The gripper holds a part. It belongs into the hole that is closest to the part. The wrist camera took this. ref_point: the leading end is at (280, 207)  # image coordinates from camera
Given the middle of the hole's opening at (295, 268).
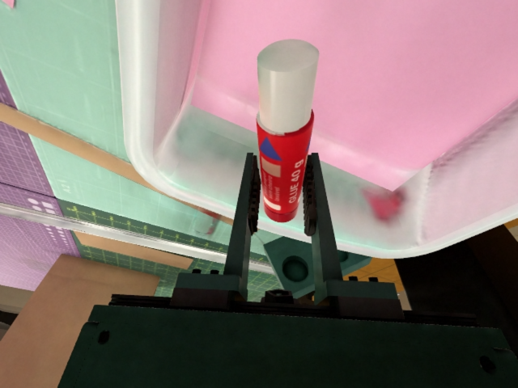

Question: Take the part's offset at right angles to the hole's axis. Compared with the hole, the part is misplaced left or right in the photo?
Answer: Left
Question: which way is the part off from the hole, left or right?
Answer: left
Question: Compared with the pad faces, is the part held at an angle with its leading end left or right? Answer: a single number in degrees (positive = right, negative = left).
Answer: 3
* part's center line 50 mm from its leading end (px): (278, 167)
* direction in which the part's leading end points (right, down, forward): [0.11, 0.55, 0.83]
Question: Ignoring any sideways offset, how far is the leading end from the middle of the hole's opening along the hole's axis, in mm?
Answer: Can't tell exactly at this size: roughly 98 to 126 mm. A closer look would help.
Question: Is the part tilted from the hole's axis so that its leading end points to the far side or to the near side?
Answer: far side
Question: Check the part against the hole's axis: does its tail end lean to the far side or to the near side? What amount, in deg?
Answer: near side, 9 degrees
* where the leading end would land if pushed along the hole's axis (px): (285, 264)
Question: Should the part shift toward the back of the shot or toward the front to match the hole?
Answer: Toward the front
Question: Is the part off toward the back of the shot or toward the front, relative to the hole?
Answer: Toward the back
